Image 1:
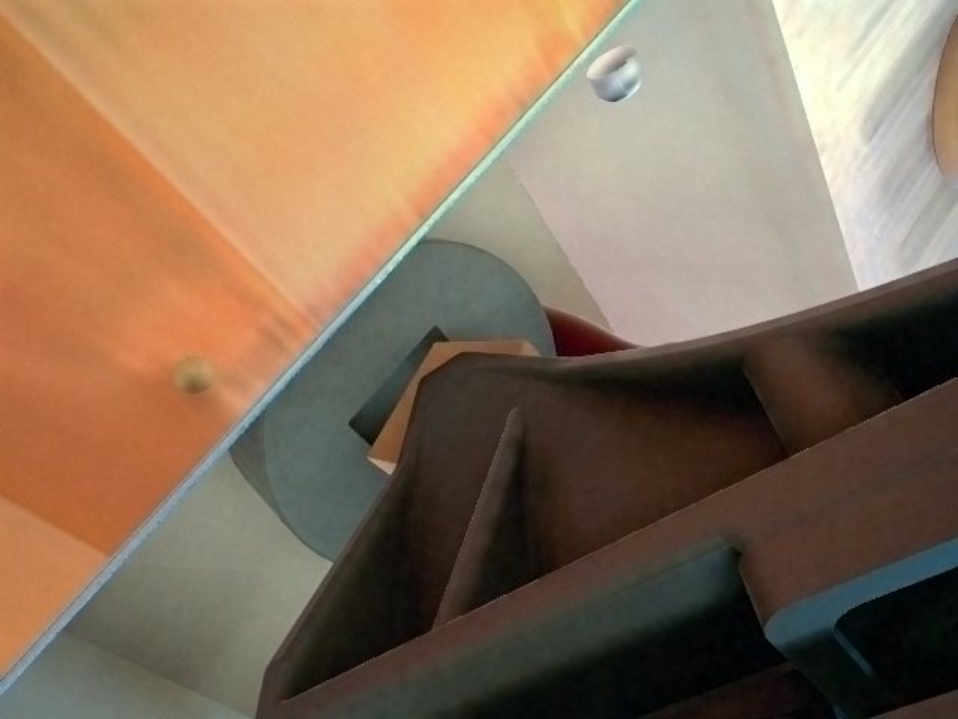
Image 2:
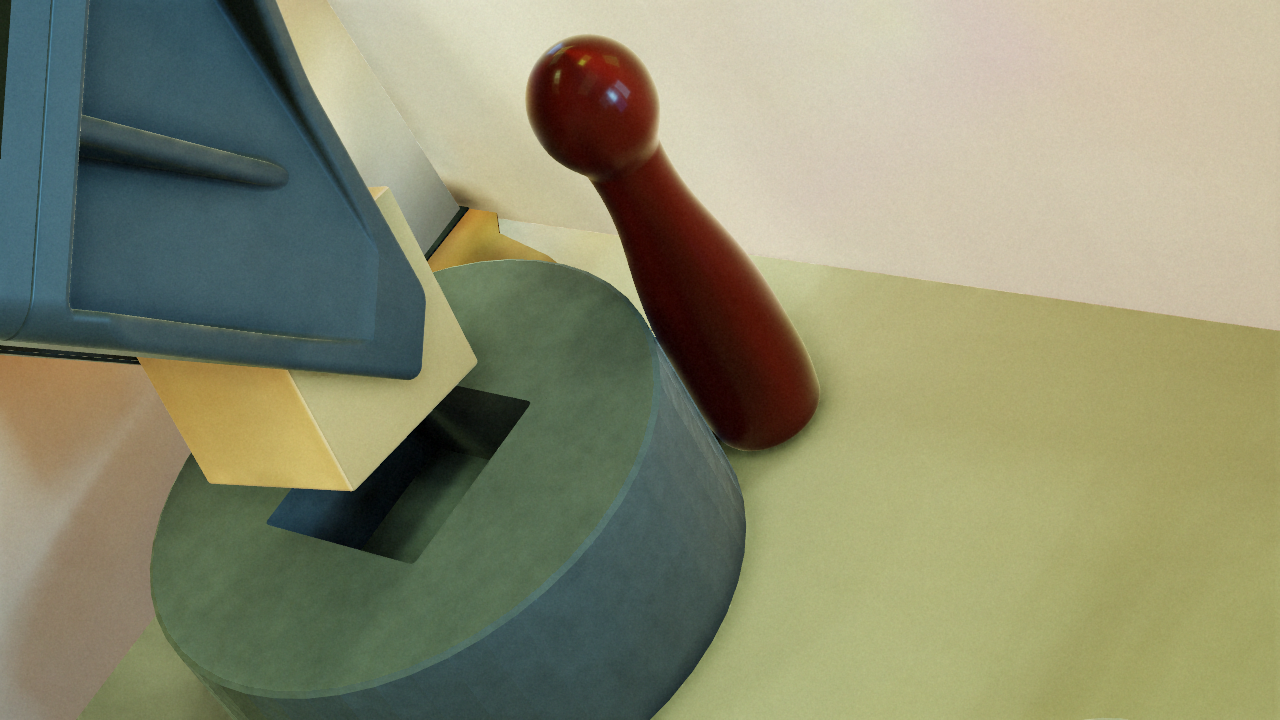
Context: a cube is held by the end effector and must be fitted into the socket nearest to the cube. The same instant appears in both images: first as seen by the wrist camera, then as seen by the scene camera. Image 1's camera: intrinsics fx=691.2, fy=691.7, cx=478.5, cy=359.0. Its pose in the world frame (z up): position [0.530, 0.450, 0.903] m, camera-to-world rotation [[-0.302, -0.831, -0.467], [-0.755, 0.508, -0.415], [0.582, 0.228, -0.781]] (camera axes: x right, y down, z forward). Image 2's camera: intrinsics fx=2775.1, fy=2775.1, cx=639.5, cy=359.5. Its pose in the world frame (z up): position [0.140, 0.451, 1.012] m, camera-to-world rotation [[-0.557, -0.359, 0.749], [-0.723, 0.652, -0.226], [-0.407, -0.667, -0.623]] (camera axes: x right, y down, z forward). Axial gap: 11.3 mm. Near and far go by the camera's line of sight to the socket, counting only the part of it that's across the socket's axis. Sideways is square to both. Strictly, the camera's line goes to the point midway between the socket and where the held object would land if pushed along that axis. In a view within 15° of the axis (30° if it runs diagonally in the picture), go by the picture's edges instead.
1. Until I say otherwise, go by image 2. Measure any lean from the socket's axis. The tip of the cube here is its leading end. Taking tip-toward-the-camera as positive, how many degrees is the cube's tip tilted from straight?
11 degrees
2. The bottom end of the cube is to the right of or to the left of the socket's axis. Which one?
left
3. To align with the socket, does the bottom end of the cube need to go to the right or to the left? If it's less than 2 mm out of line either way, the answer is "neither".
right
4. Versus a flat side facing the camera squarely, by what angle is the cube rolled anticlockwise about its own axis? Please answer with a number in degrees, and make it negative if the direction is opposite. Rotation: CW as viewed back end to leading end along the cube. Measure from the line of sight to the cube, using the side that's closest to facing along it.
+36
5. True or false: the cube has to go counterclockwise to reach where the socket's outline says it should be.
False.
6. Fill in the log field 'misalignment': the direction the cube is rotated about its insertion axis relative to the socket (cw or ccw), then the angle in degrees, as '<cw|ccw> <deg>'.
ccw 5
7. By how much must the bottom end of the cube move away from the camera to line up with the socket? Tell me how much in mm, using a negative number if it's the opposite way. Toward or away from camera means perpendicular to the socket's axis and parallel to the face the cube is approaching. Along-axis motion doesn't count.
0
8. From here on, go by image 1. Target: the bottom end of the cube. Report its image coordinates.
[447, 434]
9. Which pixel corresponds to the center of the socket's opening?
[430, 413]
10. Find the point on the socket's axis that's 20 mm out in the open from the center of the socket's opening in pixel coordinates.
[479, 440]
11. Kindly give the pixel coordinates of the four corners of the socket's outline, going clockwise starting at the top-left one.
[435, 324], [501, 404], [425, 497], [346, 423]
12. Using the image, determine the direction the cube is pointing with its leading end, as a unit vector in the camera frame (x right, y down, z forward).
[-0.63, -0.01, 0.78]
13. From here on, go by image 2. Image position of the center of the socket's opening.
[397, 463]
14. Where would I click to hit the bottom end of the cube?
[344, 423]
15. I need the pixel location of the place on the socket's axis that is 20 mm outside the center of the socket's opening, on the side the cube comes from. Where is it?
[329, 368]
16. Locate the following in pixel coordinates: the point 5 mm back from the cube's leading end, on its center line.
[328, 394]
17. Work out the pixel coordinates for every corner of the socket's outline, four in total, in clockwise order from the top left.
[382, 369], [532, 401], [413, 564], [264, 523]
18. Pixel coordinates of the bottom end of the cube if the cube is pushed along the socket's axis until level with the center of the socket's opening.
[381, 476]
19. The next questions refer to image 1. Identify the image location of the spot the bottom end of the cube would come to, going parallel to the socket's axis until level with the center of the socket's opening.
[420, 419]
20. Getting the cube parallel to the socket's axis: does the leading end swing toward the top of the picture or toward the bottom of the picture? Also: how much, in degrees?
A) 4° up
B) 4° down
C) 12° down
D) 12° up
D
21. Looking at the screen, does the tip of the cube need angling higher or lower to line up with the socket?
Higher
